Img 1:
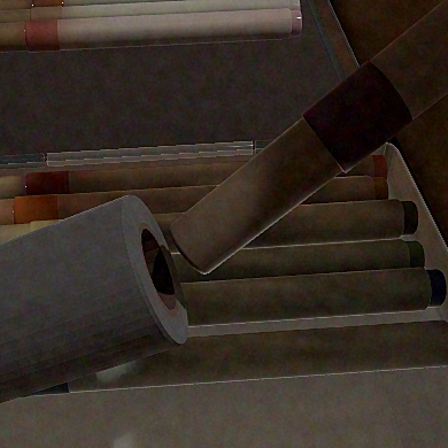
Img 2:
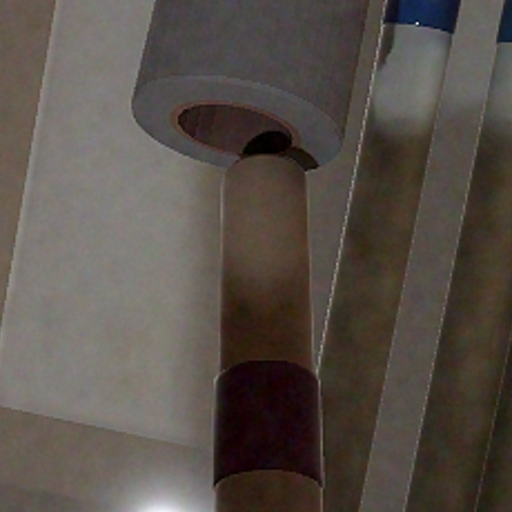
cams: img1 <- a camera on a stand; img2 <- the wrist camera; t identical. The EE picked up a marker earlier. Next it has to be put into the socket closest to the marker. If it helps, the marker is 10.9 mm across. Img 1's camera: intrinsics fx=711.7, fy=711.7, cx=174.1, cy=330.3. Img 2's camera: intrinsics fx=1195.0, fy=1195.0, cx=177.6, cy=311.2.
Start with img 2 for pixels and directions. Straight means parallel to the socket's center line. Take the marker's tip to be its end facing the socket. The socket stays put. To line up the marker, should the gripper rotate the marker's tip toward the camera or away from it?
Rotate the tip 16° toward the camera.

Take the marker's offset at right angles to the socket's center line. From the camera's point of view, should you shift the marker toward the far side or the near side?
The near side

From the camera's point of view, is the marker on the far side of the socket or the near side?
The far side

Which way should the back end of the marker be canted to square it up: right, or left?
It should be canted left.

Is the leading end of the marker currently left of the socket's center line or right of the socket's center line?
Right

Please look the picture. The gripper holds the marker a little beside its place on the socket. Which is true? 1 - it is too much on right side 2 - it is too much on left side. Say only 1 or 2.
1

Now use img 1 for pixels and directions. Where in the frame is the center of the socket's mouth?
(159, 269)

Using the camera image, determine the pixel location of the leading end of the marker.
(185, 252)

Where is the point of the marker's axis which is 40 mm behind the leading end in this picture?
(402, 81)

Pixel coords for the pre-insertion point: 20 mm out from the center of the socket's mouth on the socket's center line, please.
(283, 226)

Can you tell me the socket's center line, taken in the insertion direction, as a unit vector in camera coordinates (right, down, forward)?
[-0.92, 0.30, 0.24]

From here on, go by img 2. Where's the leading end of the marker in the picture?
(264, 175)

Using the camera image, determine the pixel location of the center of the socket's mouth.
(235, 130)

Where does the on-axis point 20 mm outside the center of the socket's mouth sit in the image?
(199, 297)

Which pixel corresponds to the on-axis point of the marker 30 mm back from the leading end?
(267, 415)

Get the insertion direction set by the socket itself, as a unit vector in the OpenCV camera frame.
[0.20, -0.95, 0.24]

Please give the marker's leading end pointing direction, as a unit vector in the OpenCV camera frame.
[0.03, -0.87, 0.50]

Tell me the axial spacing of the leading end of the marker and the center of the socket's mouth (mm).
4.0 mm

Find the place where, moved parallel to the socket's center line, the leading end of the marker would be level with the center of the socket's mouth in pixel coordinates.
(270, 144)

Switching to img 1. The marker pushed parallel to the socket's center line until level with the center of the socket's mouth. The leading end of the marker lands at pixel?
(162, 260)

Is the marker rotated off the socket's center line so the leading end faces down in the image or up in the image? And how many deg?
Down, 18°

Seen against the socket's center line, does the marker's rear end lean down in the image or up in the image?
Up
